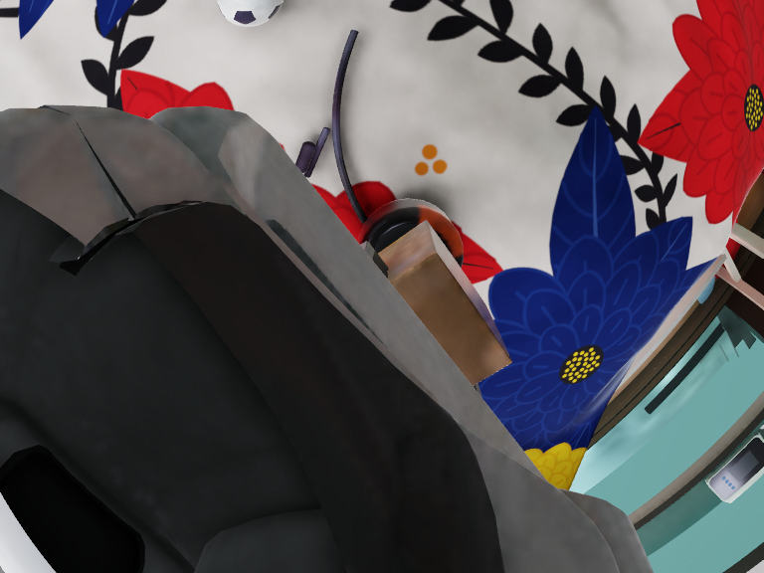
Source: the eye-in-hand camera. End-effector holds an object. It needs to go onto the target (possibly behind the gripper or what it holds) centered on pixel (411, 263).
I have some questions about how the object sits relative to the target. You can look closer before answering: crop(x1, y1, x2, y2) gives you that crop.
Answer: crop(300, 160, 560, 420)
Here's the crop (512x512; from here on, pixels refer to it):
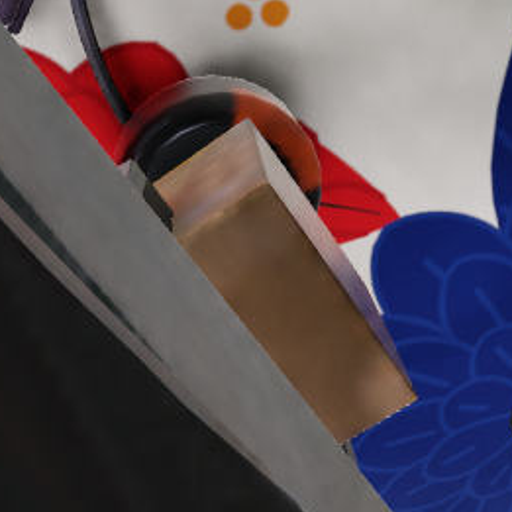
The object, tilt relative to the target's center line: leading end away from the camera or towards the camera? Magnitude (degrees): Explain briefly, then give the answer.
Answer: If it were straight, the object would be seen about 32° from end-on
It's seen about 23° from end-on
Its back end leans 32 - 23 = 9° towards the camera, so its leading end points away from the camera
Final answer: Away, 9°
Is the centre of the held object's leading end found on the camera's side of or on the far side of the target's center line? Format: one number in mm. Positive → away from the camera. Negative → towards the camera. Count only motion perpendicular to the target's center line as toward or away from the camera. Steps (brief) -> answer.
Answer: Leading end at [221, 264], target at [219, 202]
Gap along the axis ≈ 15.8 mm
Pushed straight on, it lands at [213, 237]
Its miss has a component of 31.2 px away from the camera
Scale that way ≈ 3.07 px/mm
Offset = 31.2 / 3.07 = 10.2 mm
Final answer: 10.2
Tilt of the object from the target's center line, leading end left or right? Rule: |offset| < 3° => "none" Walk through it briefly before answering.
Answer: Leading end at [221, 264]
10 mm back along its center line: [222, 279]
If it were straight, that would be at [226, 284]
The difference has a component of 3.0 px left
At about 3.84 px/mm, that's 3.0 / 3.84 = 0.8 mm
Its back end leans asin(0.8 / 10) = 5° that way, so its leading end points right
Final answer: Right
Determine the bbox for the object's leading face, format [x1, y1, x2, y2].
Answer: [70, 116, 366, 391]
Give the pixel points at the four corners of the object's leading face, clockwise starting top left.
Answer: [70, 242], [248, 116], [366, 285], [196, 391]
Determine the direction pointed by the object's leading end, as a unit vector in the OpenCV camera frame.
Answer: [0.05, -0.38, 0.93]
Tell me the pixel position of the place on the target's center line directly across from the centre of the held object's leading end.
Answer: [228, 228]
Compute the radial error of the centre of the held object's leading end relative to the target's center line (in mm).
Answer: 11.2 mm
